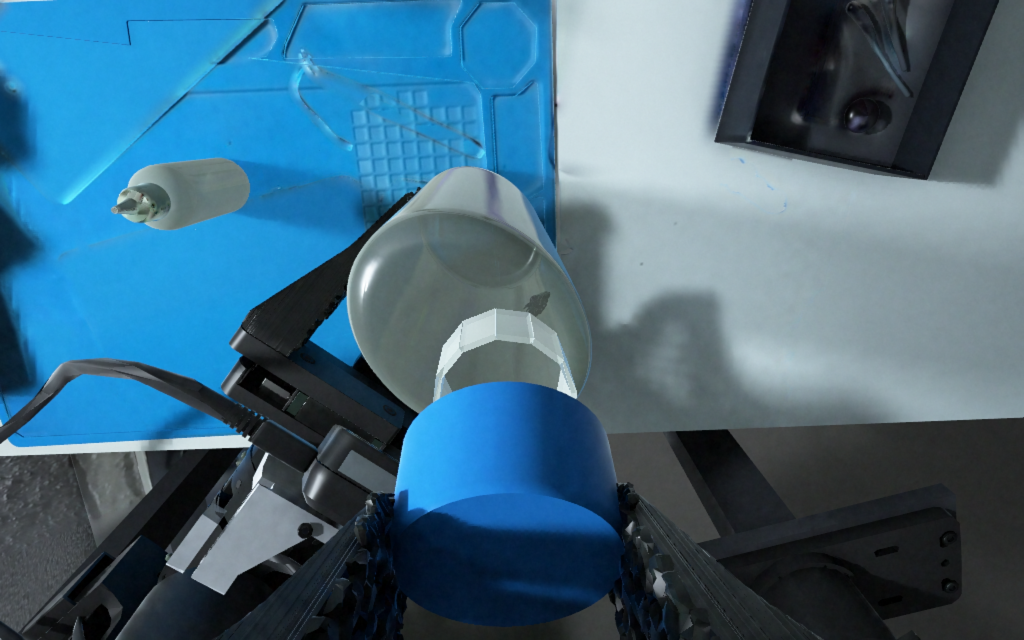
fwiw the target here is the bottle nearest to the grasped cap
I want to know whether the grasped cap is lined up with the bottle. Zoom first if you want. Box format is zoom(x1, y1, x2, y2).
zoom(280, 250, 670, 640)
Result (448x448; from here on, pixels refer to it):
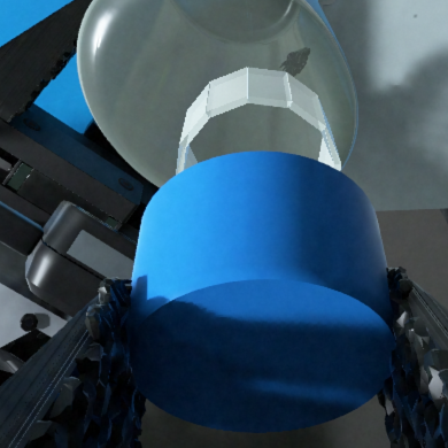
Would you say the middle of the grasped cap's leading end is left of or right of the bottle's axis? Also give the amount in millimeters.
0 mm
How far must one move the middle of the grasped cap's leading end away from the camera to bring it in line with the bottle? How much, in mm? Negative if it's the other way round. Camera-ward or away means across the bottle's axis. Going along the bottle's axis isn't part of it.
0
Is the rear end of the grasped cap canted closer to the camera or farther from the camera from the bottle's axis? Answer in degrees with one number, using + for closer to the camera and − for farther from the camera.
-17
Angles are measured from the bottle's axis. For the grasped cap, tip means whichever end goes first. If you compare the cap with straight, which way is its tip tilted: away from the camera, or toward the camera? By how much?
Toward the camera, 17 degrees
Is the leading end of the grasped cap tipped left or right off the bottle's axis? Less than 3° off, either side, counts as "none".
none
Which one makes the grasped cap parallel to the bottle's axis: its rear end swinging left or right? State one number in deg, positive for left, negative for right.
-1
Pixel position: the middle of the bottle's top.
[258, 174]
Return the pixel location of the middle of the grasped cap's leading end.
[259, 240]
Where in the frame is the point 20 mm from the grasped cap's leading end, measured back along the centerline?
[262, 354]
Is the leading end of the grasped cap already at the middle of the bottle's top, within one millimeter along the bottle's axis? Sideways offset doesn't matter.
No
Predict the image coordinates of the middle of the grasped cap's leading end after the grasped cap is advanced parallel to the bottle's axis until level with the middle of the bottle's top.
[257, 172]
